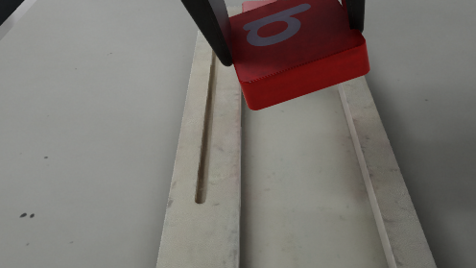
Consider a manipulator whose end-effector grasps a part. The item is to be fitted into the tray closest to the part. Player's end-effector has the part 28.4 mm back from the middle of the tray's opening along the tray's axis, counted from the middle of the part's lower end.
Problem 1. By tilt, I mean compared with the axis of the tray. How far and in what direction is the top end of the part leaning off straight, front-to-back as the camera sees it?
12.2° toward the camera
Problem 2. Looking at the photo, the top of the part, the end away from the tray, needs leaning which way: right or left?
right
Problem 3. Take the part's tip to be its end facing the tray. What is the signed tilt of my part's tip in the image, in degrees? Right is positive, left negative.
12.2°
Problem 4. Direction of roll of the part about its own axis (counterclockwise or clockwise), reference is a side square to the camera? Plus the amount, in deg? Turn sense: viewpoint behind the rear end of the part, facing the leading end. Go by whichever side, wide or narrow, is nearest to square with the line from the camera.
counterclockwise, 6.3°
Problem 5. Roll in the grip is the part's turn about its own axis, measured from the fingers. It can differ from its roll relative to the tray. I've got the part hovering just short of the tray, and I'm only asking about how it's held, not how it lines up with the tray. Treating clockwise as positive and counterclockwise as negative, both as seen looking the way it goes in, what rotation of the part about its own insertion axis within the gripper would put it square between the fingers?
9.2°
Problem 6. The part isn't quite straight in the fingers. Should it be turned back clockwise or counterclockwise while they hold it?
It should be turned back clockwise, 9.2 degrees.
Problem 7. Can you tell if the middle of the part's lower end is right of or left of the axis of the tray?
left
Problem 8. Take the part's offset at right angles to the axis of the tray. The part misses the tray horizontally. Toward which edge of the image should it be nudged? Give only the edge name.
right
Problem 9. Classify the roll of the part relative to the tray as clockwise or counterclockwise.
counterclockwise
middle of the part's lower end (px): (294, 58)
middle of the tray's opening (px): (299, 147)
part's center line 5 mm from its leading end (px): (290, 43)
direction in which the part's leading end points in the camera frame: [0.30, 0.74, 0.60]
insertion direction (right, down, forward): [0.06, 0.87, 0.48]
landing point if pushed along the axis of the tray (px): (293, 147)
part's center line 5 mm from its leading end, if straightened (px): (294, 41)
